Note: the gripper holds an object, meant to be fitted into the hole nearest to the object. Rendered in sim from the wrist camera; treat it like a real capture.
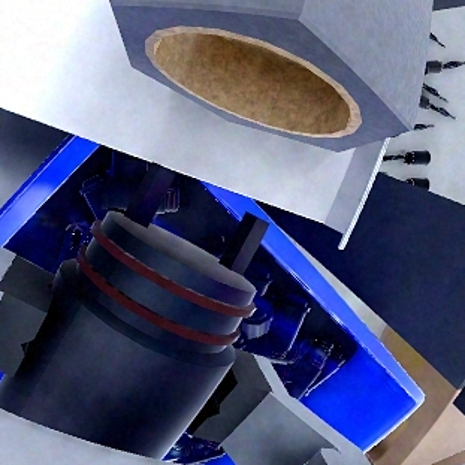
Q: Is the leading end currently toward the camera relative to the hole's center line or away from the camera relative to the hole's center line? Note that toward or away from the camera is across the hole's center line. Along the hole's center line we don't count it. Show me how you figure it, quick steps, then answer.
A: Leading end at (212, 193), hole at (250, 90)
Gap along the axis ≈ 20.4 mm
Pushed straight in, it lands at (247, 102)
Its miss has a component of 11.6 px away from the camera
Scale that way ≈ 1.53 px/mm
Offset = 11.6 / 1.53 = 7.6 mm
Answer: Away
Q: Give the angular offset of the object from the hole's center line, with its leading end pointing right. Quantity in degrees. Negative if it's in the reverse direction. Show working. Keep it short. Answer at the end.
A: Leading end at (212, 193)
50 mm back along its center line: (99, 389)
If it were straight, that would be at (117, 398)
The difference has a component of 20.3 px left
At about 4.51 px/mm, that's 20.3 / 4.51 = 4.5 mm
Its rear end leans asin(4.5 / 50) = 5° that way, so its leading end points right
Answer: 5
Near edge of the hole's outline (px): (265, 47)
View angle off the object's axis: 87 degrees
